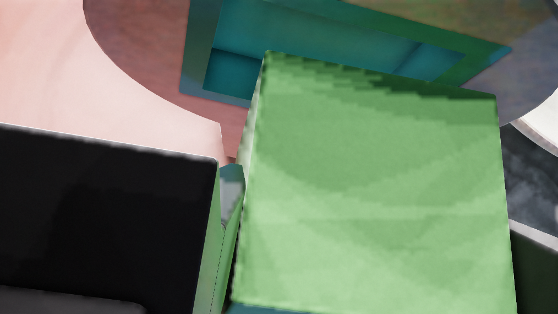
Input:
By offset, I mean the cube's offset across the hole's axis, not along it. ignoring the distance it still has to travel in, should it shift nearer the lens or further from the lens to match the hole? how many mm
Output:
nearer the lens, 6.0 mm

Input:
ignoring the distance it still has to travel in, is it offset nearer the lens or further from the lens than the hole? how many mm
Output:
further from the lens, 6.0 mm

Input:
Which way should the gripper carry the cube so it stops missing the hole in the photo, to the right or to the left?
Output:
It should carry it to the left.

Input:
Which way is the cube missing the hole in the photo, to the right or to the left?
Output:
It's missing it to the right.

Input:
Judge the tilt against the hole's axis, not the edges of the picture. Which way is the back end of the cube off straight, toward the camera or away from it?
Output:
Toward the camera, by 9°.

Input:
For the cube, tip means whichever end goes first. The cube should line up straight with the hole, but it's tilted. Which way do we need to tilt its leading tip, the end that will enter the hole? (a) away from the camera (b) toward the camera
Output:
b

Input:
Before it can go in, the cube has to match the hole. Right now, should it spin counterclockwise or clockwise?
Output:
clockwise

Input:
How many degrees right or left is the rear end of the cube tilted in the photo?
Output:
3° right.
